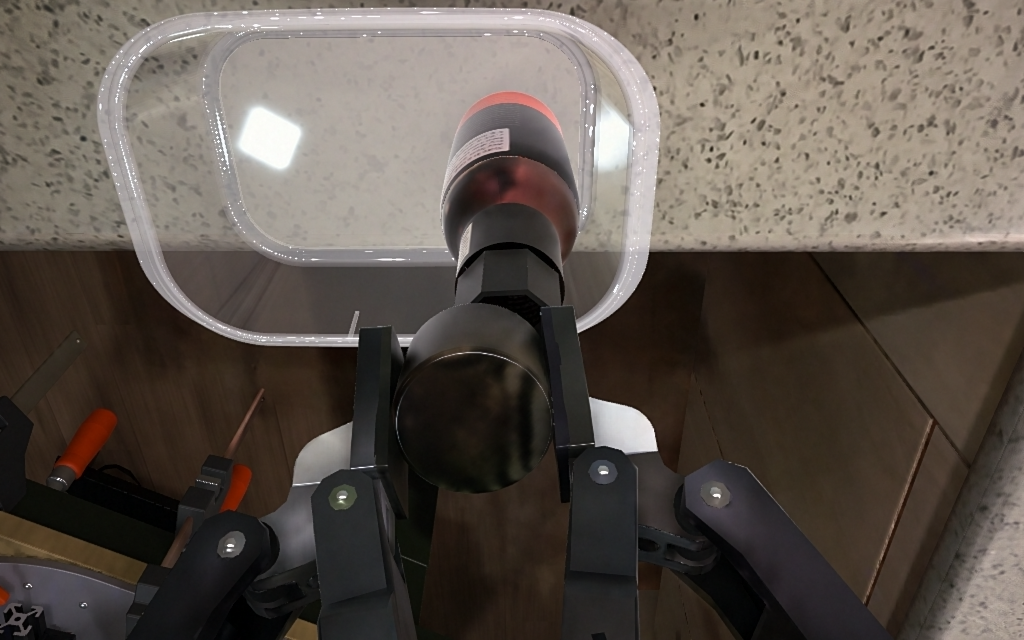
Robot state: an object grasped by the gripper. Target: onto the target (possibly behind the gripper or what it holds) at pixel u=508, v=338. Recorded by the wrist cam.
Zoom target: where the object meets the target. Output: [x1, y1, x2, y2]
[290, 260, 550, 520]
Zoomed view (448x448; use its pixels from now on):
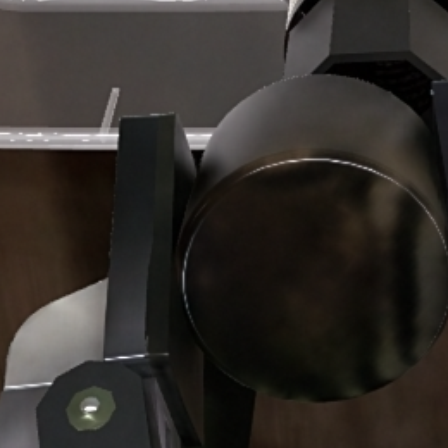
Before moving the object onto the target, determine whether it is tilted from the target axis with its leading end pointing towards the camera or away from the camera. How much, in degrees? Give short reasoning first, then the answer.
If it were straight, the object would be seen about 36° from end-on
It's seen about 26° from end-on
Its back end leans 36 - 26 = 10° towards the camera, so its leading end points away from the camera
Final answer: away, 10 deg
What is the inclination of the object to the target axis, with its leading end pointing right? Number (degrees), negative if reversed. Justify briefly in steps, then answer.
Leading end at (322, 191)
20 mm back along its center line: (318, 263)
If it were straight, that would be at (314, 287)
The difference has a component of 3.1 px right
At about 8.26 px/mm, that's 3.1 / 8.26 = 0.4 mm
Its back end leans asin(0.4 / 20) = 1° that way, so its leading end points left
Final answer: -1
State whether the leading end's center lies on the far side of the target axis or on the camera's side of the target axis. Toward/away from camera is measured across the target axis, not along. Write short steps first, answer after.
Leading end at (322, 191), target at (376, 134)
Gap along the axis ≈ 12.5 mm
Pushed straight on, it lands at (327, 141)
Its miss has a component of 9.6 px away from the camera
Scale that way ≈ 5.85 px/mm
Offset = 9.6 / 5.85 = 1.6 mm
Final answer: far side
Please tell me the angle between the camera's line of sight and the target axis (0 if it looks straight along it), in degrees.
33 deg
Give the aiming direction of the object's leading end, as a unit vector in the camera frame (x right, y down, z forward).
[-0.02, -0.37, 0.93]
